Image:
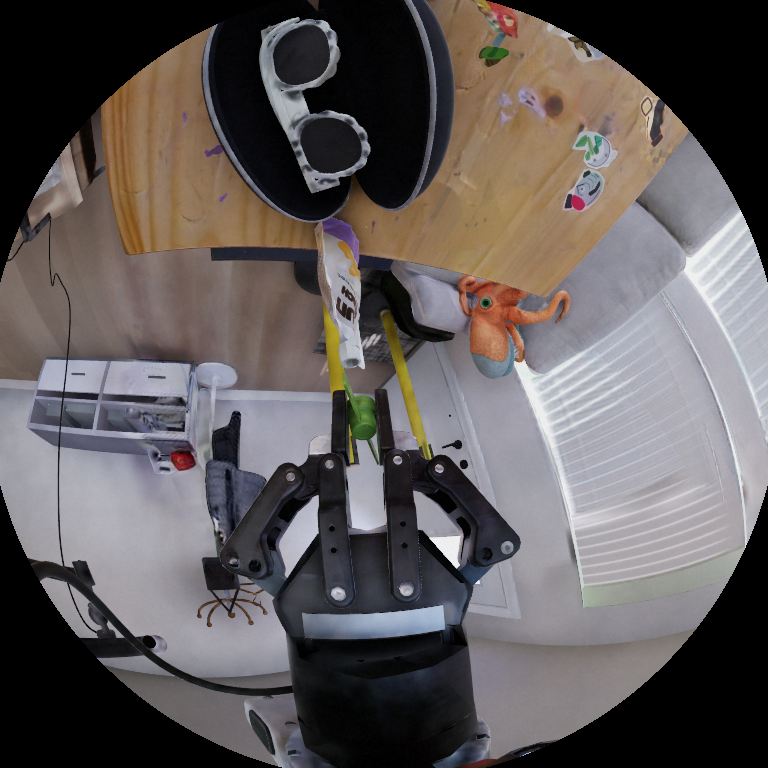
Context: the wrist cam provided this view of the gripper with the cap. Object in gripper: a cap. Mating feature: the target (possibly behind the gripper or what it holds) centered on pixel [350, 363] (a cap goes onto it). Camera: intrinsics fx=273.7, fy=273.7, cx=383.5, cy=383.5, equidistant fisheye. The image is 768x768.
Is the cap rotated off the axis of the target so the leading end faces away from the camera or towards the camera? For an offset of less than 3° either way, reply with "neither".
Away
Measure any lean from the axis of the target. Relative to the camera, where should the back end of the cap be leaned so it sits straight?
Away from the camera
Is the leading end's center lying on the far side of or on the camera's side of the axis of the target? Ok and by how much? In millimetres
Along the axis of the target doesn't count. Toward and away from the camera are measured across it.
Far side, 4.7 mm
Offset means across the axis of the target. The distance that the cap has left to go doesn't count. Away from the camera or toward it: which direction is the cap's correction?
Toward the camera.
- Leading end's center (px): (360, 406)
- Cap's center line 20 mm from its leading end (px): (364, 432)
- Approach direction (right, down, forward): [-0.21, -0.88, 0.43]
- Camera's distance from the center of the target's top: 16.3 cm
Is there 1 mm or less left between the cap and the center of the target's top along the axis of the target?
No
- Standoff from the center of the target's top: 26.6 mm
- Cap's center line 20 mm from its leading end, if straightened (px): (366, 440)
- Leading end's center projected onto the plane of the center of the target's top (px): (352, 366)
